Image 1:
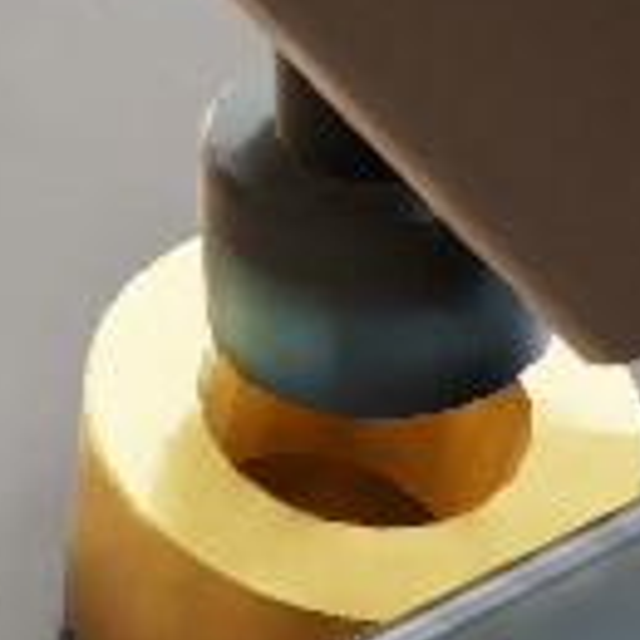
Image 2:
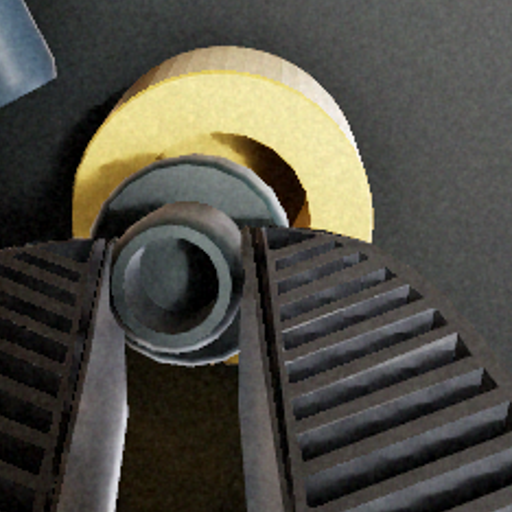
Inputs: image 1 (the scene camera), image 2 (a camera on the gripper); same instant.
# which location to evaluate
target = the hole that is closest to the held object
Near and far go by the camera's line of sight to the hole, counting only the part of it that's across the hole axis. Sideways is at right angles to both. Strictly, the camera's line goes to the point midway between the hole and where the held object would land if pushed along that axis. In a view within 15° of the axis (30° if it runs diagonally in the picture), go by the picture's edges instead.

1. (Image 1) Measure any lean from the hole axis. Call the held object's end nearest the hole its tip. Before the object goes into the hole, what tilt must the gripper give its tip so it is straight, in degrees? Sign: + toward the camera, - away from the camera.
-3°

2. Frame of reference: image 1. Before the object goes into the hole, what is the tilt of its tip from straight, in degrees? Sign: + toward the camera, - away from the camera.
+3°

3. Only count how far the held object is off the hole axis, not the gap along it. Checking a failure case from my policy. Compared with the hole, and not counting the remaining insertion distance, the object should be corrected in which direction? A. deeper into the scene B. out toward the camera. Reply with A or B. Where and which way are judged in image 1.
A

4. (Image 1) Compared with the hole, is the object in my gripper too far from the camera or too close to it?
It's too close to the camera.

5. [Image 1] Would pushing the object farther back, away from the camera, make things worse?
No

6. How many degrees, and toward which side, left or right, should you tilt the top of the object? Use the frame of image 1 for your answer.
11 degrees, right
